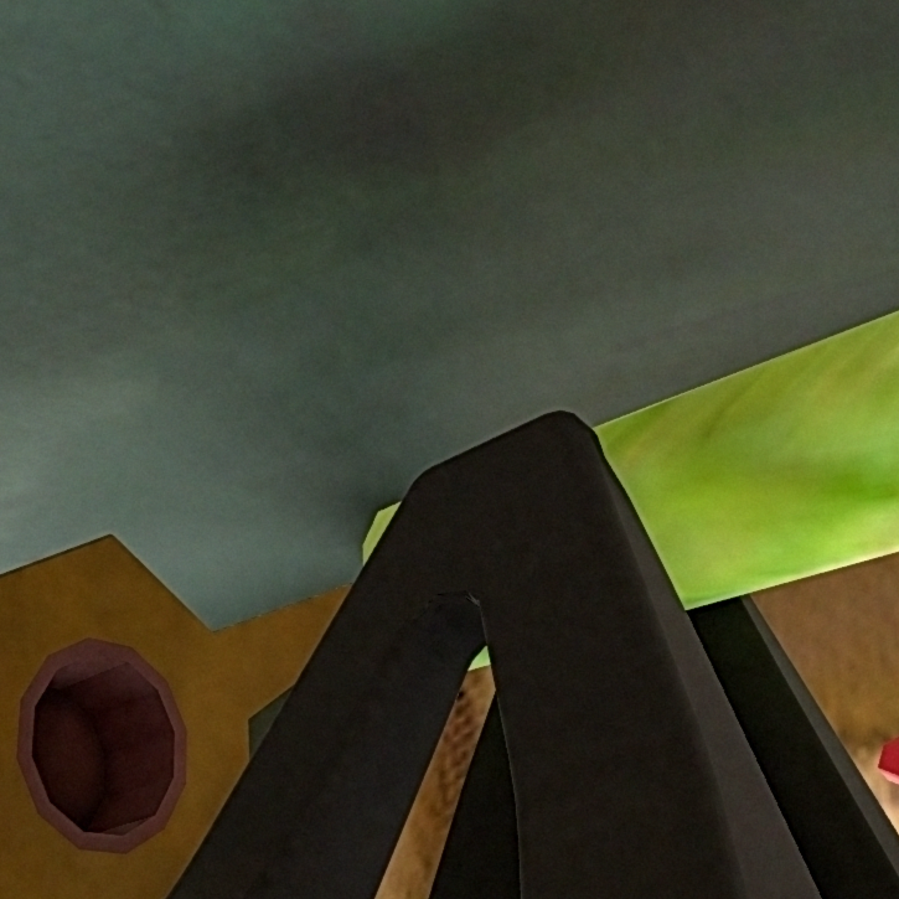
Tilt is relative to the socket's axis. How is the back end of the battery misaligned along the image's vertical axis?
Tilted down
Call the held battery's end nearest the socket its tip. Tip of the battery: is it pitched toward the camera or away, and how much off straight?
Away, 2.0°
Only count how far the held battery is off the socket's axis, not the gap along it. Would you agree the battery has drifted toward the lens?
No
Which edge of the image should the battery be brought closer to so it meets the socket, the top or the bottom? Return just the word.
bottom
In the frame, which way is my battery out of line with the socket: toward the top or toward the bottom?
top
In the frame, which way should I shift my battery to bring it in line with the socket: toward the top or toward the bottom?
bottom
